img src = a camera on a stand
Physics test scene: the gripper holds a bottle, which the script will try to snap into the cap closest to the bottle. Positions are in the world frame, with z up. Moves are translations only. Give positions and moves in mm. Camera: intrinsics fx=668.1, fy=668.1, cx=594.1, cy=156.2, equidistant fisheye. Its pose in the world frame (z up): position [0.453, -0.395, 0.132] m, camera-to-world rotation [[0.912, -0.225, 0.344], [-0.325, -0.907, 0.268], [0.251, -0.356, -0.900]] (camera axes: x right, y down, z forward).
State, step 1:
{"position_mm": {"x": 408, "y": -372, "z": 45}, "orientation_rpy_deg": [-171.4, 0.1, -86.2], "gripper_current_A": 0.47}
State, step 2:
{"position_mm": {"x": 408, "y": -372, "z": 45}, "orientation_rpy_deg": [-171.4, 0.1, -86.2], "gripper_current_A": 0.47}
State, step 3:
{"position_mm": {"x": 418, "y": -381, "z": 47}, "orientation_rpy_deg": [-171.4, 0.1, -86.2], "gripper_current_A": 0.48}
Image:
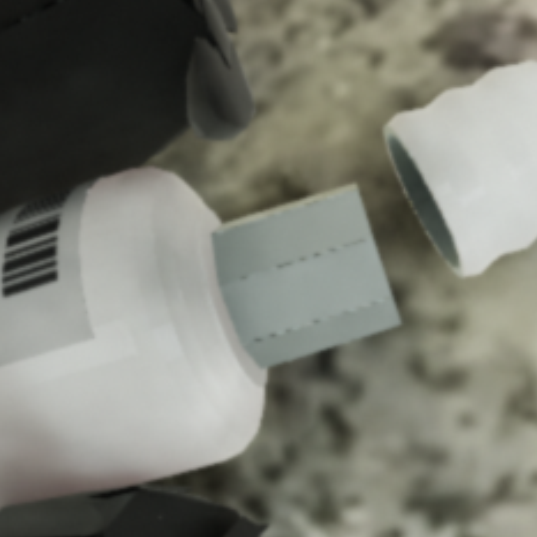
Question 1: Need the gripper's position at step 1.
{"x": 408, "y": -372, "z": 45}
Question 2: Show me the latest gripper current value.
0.48 A
